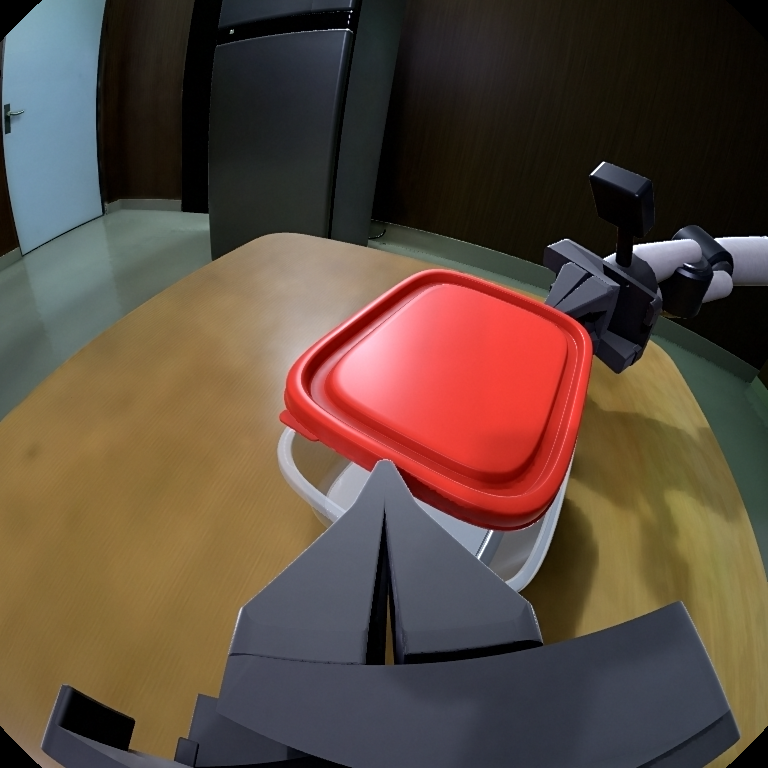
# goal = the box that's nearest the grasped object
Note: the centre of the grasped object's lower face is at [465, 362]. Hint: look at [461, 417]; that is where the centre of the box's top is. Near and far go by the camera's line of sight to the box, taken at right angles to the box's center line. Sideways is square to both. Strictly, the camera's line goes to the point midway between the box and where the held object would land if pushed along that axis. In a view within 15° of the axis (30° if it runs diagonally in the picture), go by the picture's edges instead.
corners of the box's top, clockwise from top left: [246, 451], [423, 312], [585, 392], [523, 625]
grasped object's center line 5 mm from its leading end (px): [467, 354]
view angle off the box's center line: 48°
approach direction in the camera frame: [-0.16, 0.75, 0.65]
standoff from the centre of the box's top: 17.1 mm
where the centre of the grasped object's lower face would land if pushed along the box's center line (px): [455, 389]
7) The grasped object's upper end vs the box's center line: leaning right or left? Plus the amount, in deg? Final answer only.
left, 4°
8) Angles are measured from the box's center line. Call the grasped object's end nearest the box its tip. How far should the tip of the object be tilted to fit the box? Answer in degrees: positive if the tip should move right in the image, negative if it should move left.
-4°
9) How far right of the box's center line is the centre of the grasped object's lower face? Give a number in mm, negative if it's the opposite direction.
-7.8
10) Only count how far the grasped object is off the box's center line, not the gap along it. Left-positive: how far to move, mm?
-7.8 mm
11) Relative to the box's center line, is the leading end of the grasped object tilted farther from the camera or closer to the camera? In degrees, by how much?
farther, 4°
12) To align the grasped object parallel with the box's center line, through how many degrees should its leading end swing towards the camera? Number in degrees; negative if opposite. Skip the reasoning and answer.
+4
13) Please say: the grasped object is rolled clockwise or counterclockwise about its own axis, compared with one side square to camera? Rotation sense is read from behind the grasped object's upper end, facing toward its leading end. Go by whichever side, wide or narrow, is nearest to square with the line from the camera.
clockwise
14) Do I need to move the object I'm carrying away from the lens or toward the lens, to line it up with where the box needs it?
I need to move it toward the lens.
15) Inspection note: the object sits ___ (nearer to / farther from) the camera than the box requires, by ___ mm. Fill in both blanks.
Farther from, 18.6 mm
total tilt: 6°
